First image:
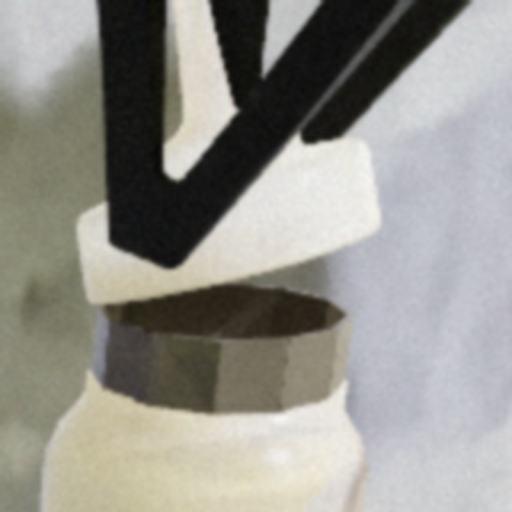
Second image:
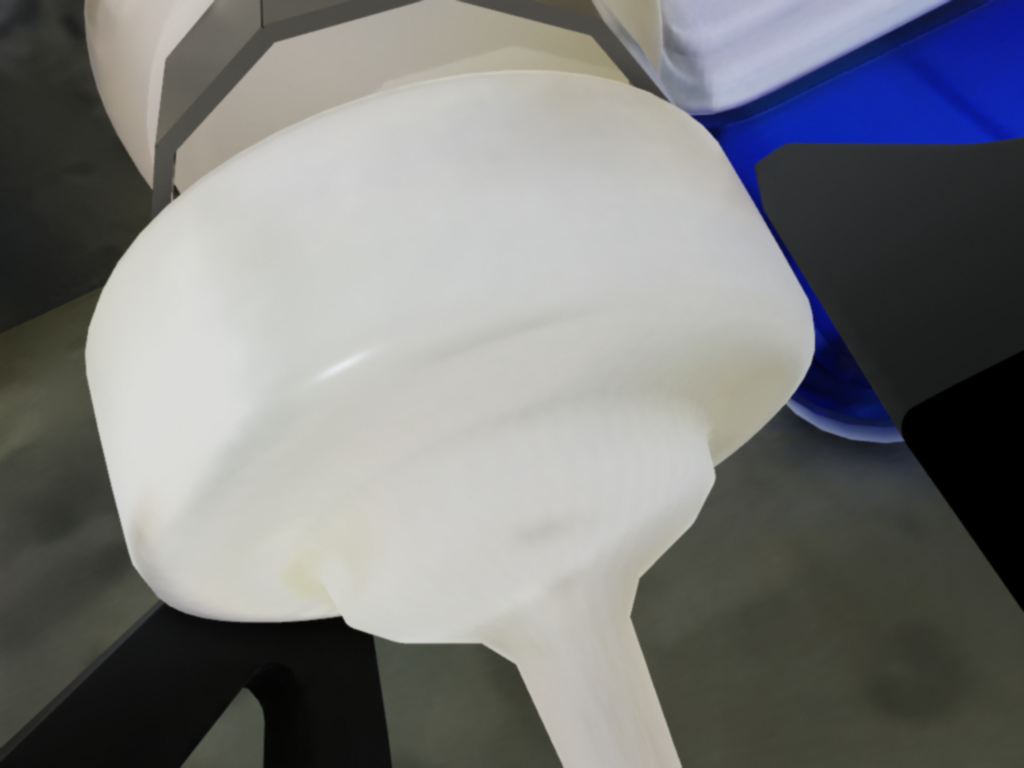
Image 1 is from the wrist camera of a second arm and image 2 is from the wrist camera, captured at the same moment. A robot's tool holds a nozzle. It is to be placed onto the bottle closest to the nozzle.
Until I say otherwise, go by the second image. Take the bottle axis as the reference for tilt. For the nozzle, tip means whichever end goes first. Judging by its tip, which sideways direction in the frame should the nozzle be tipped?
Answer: Right

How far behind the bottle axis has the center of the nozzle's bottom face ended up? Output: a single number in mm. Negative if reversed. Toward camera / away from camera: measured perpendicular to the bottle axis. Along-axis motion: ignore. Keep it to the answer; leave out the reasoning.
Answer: -0.1

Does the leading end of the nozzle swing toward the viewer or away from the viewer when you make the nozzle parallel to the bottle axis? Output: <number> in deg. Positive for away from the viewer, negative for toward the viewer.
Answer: 15.5

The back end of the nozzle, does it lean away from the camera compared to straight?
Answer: Yes

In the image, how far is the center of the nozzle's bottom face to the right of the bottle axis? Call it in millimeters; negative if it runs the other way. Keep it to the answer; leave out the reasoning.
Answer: -0.7

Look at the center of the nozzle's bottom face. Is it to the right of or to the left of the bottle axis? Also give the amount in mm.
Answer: 0.7 mm left
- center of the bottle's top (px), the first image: (223, 309)
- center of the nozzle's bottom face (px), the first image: (231, 267)
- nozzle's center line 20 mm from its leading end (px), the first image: (215, 162)
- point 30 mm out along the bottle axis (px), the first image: (243, 150)
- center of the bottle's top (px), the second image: (436, 254)
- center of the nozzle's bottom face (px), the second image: (442, 316)
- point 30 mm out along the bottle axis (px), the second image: (500, 528)
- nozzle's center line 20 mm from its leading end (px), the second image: (528, 525)
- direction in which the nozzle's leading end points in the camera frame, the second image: [-0.36, -0.84, 0.39]
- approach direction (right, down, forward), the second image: [-0.21, -0.74, 0.64]
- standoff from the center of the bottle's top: 8.3 mm
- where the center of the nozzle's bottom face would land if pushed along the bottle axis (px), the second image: (429, 254)
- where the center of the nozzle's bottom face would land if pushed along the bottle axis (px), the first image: (226, 309)
